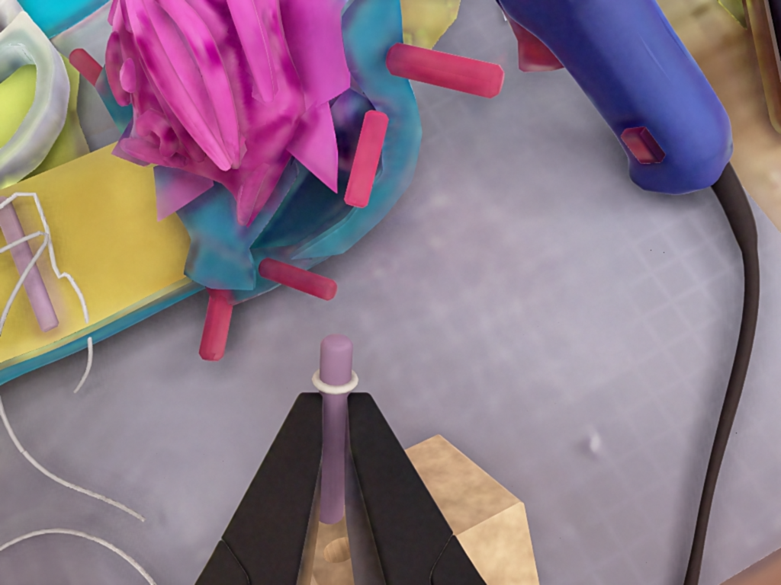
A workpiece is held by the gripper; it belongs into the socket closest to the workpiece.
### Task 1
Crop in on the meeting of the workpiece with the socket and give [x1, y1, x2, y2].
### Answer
[210, 375, 420, 585]
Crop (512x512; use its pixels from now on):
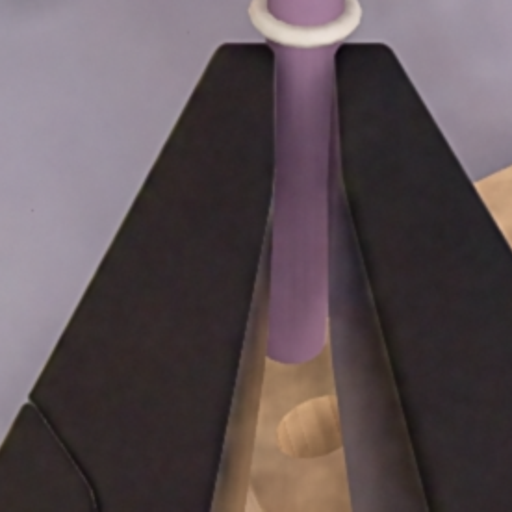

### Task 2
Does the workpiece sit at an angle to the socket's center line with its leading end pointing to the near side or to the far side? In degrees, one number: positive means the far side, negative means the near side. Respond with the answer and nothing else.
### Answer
12

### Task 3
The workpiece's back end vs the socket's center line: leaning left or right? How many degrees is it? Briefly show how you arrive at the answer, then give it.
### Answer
Leading end at (291, 345)
30 mm back along its center line: (304, 34)
If it were straight, that would be at (190, 15)
The difference has a component of 101.6 px right
At about 13.86 px/mm, that's 101.6 / 13.86 = 7.3 mm
Its back end leans asin(7.3 / 30) = 14° that way, so its leading end points left
Answer: 14 deg right

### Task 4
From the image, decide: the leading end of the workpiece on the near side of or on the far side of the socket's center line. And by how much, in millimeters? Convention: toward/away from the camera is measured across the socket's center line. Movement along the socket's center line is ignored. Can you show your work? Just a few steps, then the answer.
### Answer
Leading end at (291, 345), socket at (318, 426)
Gap along the axis ≈ 8.4 mm
Pushed straight in, it lands at (316, 428)
Its miss has a component of 1.8 px to the near side
Scale that way ≈ 7.93 px/mm
Offset = 1.8 / 7.93 = 0.2 mm
Answer: 0.2 mm to the near side
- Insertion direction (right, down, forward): [0.22, 0.92, 0.32]
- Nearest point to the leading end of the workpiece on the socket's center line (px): (292, 343)
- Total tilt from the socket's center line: 18 deg
